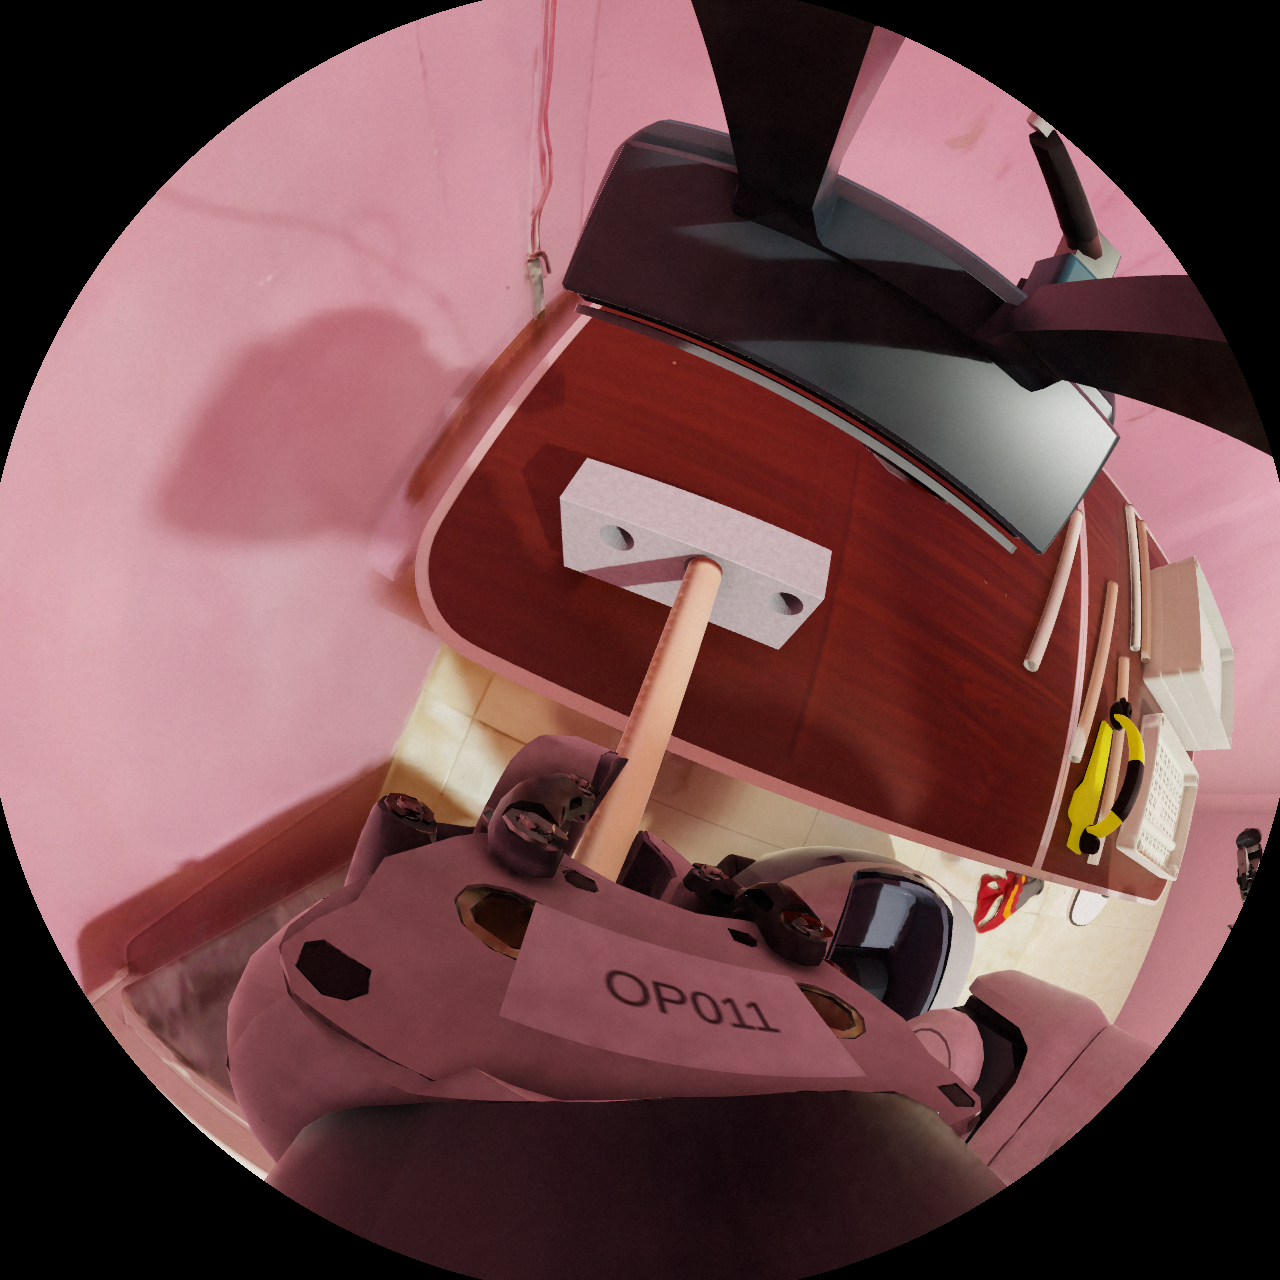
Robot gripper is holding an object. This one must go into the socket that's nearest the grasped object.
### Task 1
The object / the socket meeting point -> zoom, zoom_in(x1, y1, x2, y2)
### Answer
zoom_in(620, 500, 800, 680)
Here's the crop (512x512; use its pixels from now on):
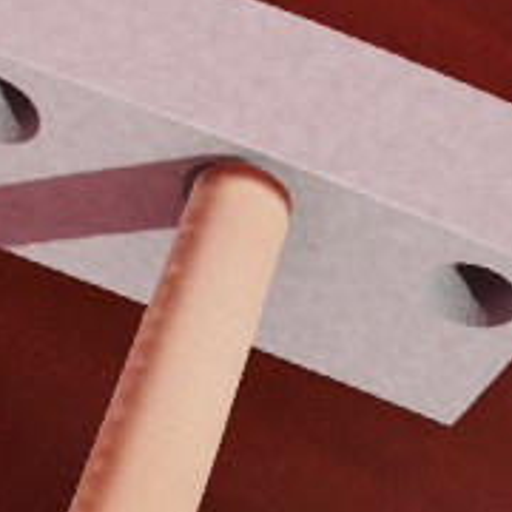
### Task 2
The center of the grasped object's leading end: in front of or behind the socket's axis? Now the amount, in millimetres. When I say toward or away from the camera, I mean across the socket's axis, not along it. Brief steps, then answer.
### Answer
Leading end at (242, 198), socket at (232, 199)
Gap along the axis ≈ 3.0 mm
Pushed straight in, it lands at (248, 184)
Its miss has a component of 20.0 px toward the viewer
Scale that way ≈ 3.85 px/mm
Offset = 20.0 / 3.85 = 5.2 mm
So: 5.2 mm in front
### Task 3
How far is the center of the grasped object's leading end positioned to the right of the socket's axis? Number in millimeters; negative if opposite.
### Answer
+1.5
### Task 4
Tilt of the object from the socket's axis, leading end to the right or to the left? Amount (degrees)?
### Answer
1° left
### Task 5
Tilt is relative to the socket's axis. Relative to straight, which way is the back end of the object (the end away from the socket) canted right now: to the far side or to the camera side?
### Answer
Camera side
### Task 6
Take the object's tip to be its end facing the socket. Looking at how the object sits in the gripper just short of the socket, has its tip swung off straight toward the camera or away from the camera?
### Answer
Its tip has swung 6° away from the camera.
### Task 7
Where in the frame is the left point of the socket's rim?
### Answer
(181, 180)
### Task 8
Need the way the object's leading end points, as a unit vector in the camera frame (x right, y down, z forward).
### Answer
[0.33, -0.79, 0.52]
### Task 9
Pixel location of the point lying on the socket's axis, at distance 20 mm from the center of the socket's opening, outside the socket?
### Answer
(193, 301)
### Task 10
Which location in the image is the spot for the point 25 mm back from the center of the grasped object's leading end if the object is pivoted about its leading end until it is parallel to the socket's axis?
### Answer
(192, 332)
